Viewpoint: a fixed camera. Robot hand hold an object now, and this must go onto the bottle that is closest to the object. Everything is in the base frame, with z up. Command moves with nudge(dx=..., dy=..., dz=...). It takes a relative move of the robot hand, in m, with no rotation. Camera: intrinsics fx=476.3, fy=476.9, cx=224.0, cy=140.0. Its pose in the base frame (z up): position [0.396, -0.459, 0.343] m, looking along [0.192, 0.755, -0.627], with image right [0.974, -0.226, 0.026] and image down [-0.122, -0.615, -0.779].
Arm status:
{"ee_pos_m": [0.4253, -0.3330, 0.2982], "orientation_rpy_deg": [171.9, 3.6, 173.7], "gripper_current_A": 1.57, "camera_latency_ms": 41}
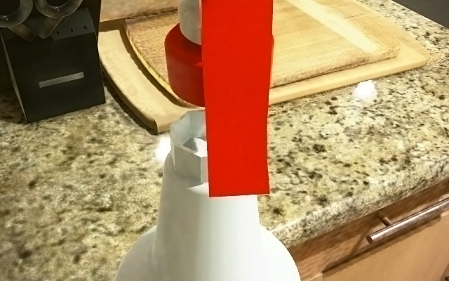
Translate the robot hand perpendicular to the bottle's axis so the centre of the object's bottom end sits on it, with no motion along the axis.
nudge(dx=-0.0040, dy=-0.0024, dz=0.0000)
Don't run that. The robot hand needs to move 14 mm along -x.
nudge(dx=-0.0140, dy=0.0000, dz=0.0000)
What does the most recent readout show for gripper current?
1.57 A
